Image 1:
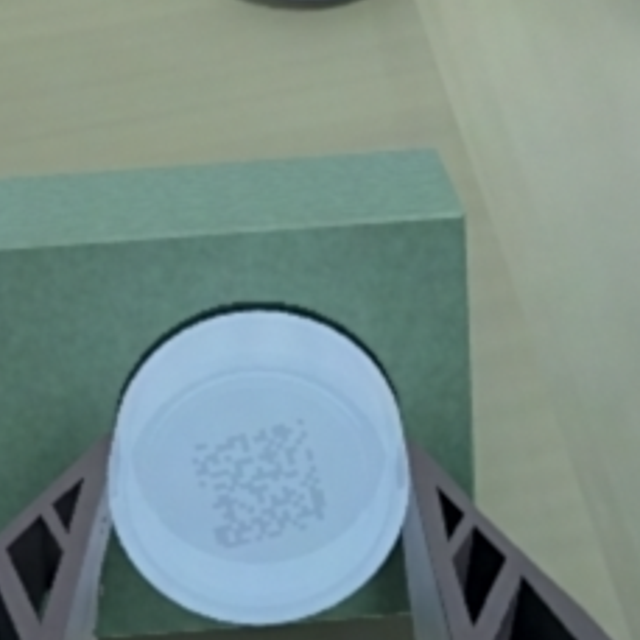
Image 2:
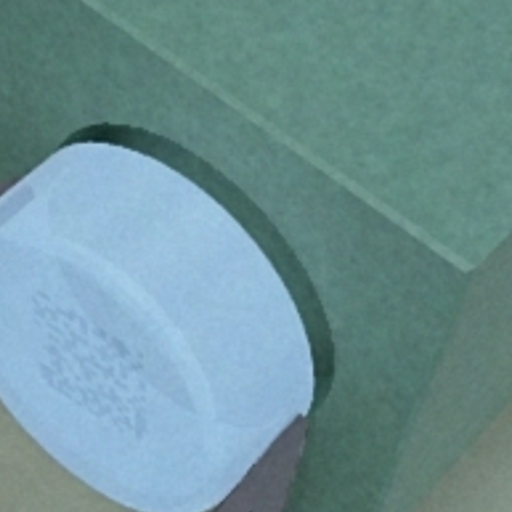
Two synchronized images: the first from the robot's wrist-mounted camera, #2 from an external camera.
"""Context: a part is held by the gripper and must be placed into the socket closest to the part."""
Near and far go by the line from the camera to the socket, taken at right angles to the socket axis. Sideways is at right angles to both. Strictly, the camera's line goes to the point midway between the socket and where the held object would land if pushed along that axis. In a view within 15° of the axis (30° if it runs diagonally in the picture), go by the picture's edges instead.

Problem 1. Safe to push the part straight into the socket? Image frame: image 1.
Yes. It's lined up and straight, so slide it straight in.

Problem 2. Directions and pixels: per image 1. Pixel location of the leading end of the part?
(259, 446)

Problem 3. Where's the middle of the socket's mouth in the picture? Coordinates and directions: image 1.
(258, 437)

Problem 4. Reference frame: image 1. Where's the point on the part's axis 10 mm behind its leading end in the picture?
(258, 483)

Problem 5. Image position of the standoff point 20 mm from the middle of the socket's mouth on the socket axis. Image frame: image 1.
(258, 516)

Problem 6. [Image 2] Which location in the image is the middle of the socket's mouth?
(186, 280)

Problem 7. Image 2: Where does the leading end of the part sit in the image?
(171, 296)

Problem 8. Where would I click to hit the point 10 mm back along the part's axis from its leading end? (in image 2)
(97, 361)

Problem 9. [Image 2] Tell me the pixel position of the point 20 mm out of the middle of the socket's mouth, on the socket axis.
(35, 416)

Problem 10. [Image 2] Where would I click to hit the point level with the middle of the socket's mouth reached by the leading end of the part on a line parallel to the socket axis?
(187, 281)

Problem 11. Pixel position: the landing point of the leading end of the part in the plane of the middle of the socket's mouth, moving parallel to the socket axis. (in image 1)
(259, 438)
